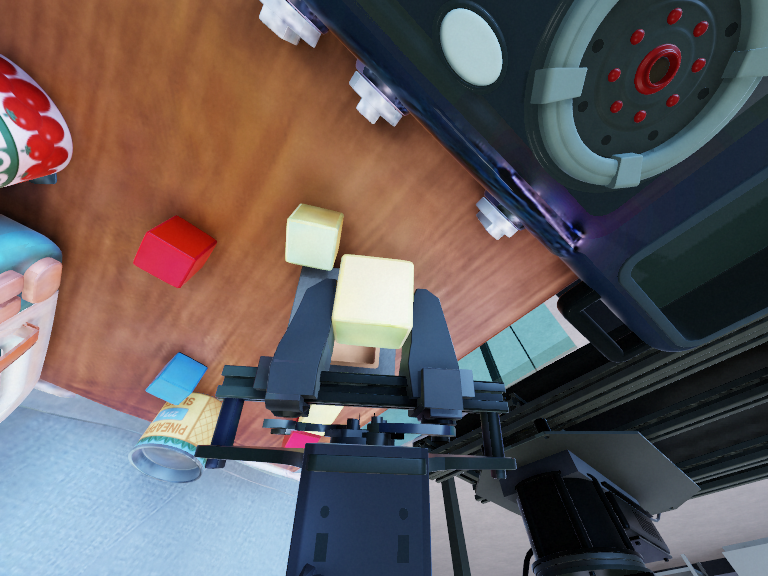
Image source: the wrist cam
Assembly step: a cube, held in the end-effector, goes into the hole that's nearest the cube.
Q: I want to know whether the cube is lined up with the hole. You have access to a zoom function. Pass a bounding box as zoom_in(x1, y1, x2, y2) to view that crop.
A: zoom_in(250, 250, 410, 410)
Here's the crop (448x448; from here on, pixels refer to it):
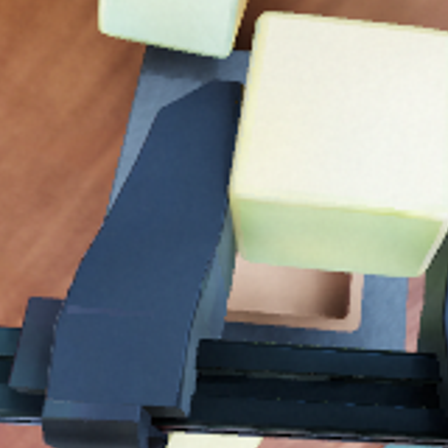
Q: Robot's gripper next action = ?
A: Move the cube 11.1 mm left and 4.7 mm away from the camera. Then guide it straight in.
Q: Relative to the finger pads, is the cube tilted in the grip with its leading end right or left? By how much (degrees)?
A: 0.8° right
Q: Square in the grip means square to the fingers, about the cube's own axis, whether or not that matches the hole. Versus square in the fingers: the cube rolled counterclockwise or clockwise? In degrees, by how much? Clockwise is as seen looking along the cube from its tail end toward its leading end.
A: 1.5° clockwise
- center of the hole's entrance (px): [276, 236]
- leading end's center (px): [339, 187]
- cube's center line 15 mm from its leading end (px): [344, 149]
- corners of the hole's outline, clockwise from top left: [211, 159], [360, 173], [348, 319], [184, 305]
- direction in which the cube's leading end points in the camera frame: [-0.09, 0.47, 0.88]
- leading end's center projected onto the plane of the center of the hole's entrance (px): [328, 259]
